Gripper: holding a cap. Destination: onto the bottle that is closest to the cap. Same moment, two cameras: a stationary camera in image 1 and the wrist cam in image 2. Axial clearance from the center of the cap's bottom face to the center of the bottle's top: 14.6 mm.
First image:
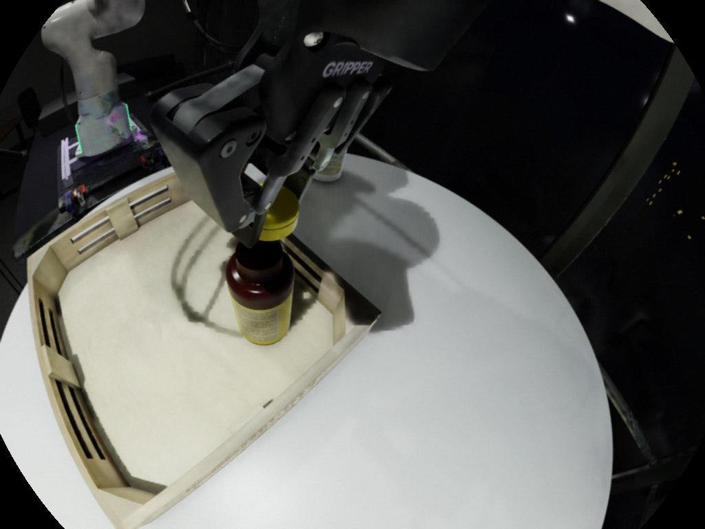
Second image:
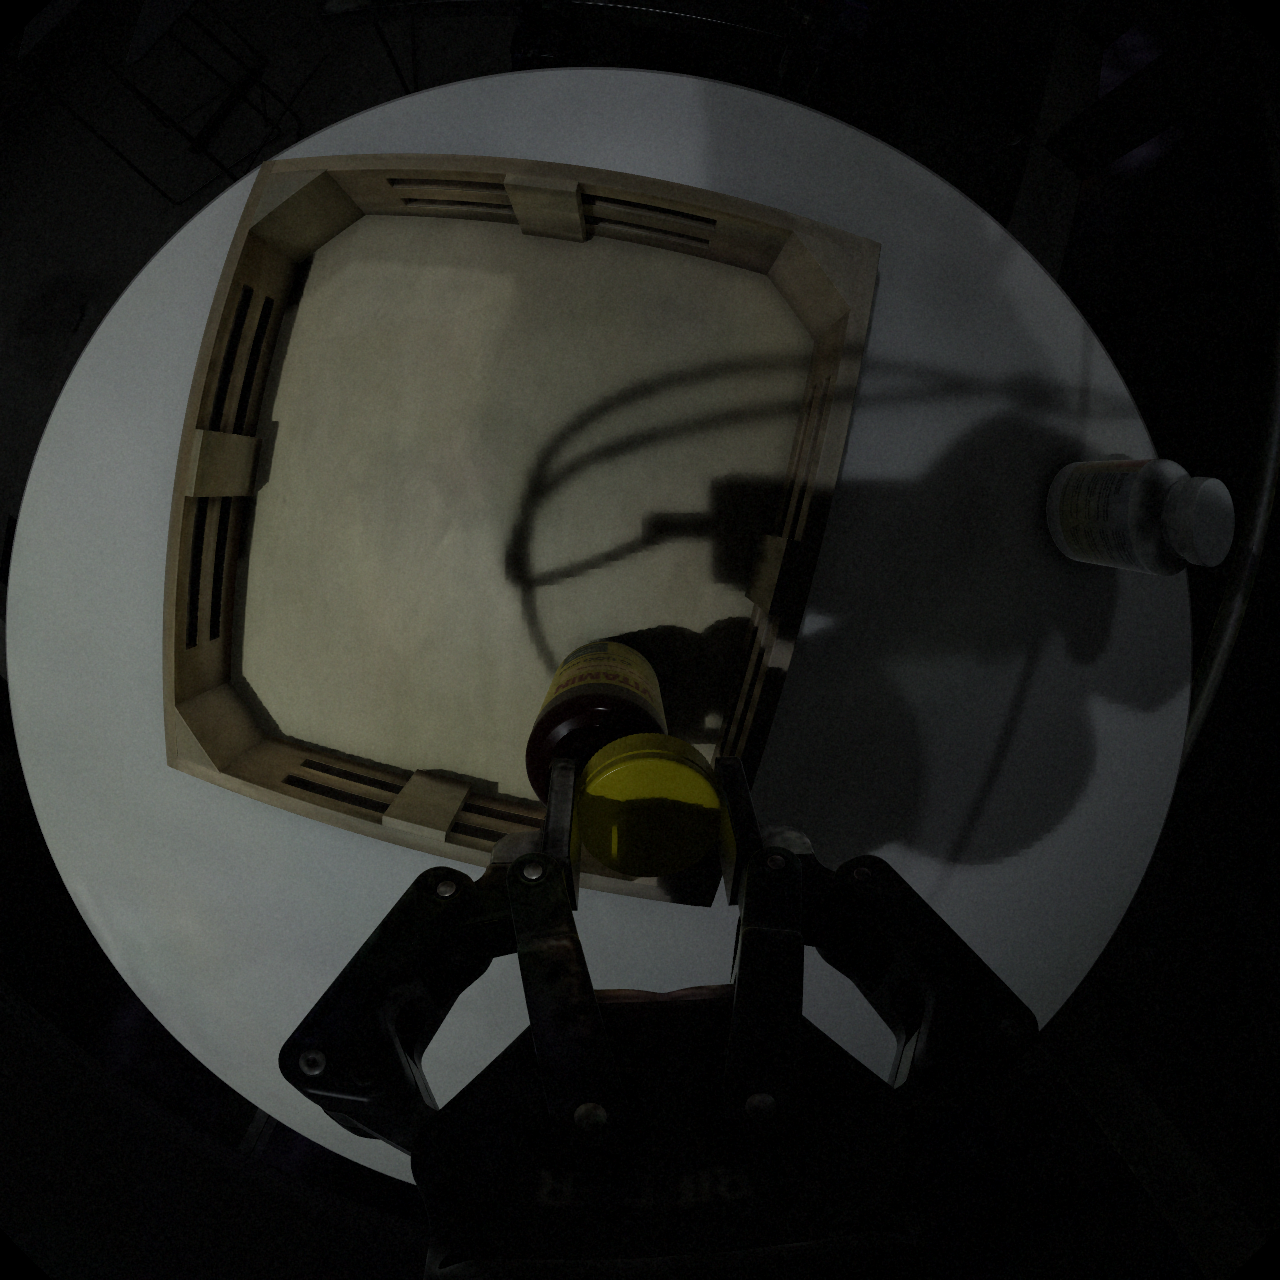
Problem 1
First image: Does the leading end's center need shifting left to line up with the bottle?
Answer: Yes

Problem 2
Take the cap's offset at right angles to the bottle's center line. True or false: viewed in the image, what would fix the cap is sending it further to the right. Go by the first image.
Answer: False

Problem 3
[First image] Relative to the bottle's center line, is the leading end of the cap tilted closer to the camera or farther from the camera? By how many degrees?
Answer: Farther, 3°

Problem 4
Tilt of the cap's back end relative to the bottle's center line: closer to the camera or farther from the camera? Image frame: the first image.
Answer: Closer

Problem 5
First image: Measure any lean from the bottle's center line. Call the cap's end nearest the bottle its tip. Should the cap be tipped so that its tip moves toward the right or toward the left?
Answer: Its tip should move toward the right.

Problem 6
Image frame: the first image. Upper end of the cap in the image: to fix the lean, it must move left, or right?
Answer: left

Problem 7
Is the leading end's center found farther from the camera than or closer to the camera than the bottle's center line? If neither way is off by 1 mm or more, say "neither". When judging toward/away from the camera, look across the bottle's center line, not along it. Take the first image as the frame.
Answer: Farther
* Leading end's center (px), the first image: (267, 217)
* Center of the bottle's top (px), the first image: (258, 250)
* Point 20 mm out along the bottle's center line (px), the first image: (258, 229)
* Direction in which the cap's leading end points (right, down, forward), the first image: [-0.31, 0.57, 0.76]
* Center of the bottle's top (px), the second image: (595, 791)
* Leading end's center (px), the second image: (647, 794)
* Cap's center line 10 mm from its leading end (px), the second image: (649, 814)
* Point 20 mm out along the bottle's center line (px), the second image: (592, 822)
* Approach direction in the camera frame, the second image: [-0.02, -0.21, 0.98]
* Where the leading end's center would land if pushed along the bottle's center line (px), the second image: (646, 773)
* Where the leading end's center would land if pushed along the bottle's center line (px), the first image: (267, 233)
